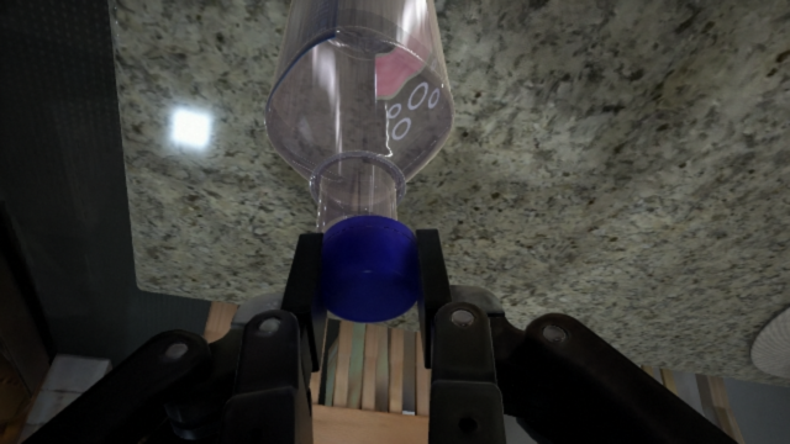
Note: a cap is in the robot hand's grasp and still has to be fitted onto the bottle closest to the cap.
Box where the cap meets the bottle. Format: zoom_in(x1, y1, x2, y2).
zoom_in(310, 170, 480, 340)
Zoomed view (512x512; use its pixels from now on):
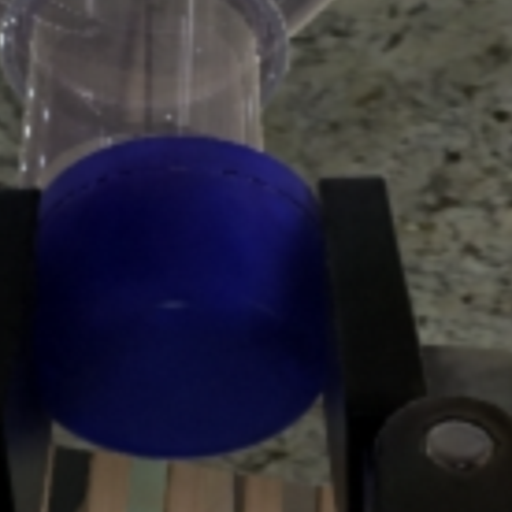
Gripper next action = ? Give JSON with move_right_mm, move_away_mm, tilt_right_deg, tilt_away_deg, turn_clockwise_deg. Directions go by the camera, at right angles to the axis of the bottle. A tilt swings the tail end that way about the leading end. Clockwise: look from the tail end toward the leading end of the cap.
{"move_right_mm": -3.8, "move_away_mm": -2.7, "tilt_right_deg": 0, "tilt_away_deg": 1, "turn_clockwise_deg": 0}
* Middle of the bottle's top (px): (141, 202)
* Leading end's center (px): (178, 230)
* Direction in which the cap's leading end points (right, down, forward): [-0.04, -0.75, 0.66]
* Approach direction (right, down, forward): [-0.03, -0.77, 0.64]
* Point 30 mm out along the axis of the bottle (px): (134, 470)
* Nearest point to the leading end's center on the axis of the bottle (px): (140, 213)
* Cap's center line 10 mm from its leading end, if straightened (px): (177, 311)
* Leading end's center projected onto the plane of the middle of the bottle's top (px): (178, 218)
